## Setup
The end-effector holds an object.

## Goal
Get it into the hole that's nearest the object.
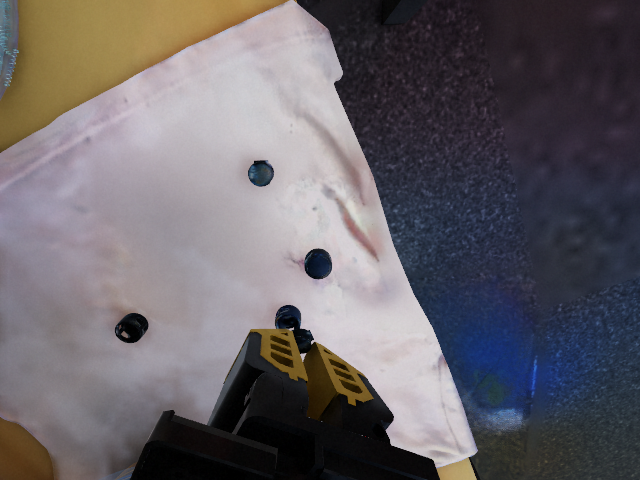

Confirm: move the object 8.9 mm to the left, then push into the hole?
No. Tilt the object's rear end 4° to the right and 11° toward the viewer, pivoting on its leading end. Then make that move, and slide it straight in.
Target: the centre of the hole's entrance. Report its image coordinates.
(287, 324)
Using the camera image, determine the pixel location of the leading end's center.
(301, 336)
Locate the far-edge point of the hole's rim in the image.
(287, 333)
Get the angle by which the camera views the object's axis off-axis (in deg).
48°
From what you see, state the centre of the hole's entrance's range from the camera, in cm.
20.9 cm
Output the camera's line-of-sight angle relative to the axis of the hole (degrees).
35°
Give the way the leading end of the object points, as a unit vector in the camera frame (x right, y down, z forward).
[0.07, -0.51, 0.86]
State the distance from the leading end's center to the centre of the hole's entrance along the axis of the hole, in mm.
11.1 mm
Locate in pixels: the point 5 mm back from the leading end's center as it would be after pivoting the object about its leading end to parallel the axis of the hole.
(301, 341)
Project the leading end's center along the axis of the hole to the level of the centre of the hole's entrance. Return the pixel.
(302, 325)
